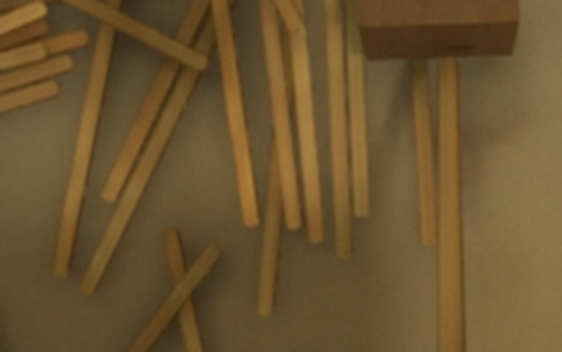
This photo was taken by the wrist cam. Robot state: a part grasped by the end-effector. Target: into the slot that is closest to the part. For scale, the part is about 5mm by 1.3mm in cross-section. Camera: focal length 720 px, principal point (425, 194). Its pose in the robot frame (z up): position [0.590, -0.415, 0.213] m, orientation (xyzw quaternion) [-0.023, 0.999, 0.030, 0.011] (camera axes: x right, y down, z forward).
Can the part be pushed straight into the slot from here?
Not yet. Tilt the part's rear end 25° away from the camera, pivoting on its leading end. Roll it 16° clockwise, as seen from its rear end. Shift the part 3 mm right. Then guide it straight in.
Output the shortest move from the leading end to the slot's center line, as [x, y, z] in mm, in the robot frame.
[-3.3, -0.3, 0.2]
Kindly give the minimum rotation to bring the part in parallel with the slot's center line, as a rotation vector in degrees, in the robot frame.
[-25, -2, 1]
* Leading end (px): (448, 58)
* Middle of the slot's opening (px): (460, 48)
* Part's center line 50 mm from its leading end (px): (450, 216)
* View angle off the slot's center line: 65°
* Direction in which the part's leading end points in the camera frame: [0.01, -0.78, 0.63]
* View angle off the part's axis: 40°
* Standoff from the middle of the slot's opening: 3 mm
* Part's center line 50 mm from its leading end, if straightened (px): (455, 254)
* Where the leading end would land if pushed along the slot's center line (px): (447, 48)
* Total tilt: 25°
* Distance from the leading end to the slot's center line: 3 mm
